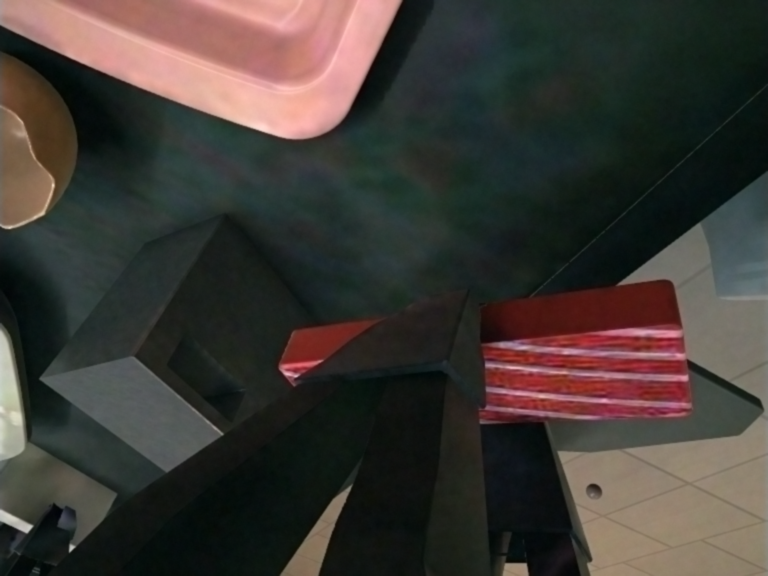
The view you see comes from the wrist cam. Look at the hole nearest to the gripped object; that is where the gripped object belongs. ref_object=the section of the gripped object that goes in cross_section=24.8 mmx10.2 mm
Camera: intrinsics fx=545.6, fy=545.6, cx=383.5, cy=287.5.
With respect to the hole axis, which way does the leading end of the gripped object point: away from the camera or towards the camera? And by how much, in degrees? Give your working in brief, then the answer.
If it were straight, the gripped object would be seen about 54° from end-on
It's seen about 56° from end-on
Its back end leans 56 - 54 = 2° away from the camera, so its leading end points towards the camera
Final answer: 2° towards
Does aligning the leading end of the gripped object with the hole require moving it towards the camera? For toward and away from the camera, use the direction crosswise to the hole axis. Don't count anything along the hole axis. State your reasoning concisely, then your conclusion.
Leading end at x=311, y=381, hole at x=209, y=378
Gap along the axis ≈ 33.9 mm
Pushed straight in, it lands at x=203, y=400
Its miss has a component of 9.0 px towards the camera
Scale that way ≈ 2.99 px/mm
Offset = 9.0 / 2.99 = 3.0 mm
Final answer: no
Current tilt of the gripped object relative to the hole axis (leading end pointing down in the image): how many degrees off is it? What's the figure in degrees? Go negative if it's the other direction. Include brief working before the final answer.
Leading end at x=311, y=381
50 mm back along its center line: x=535, y=362
If it were straight, that would be at x=530, y=343
The difference has a component of 20.1 px down in the image
At about 5.48 px/mm, that's 20.1 / 5.48 = 3.7 mm
Its back end leans asin(3.7 / 50) = 4° that way, so its leading end points up in the image
Final answer: -4
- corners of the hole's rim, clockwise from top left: x=186, y=331, x=246, y=390, x=231, y=423, x=166, y=365
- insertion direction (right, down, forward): [-0.87, 0.22, 0.45]
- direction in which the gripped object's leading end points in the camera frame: [-0.89, 0.14, 0.44]
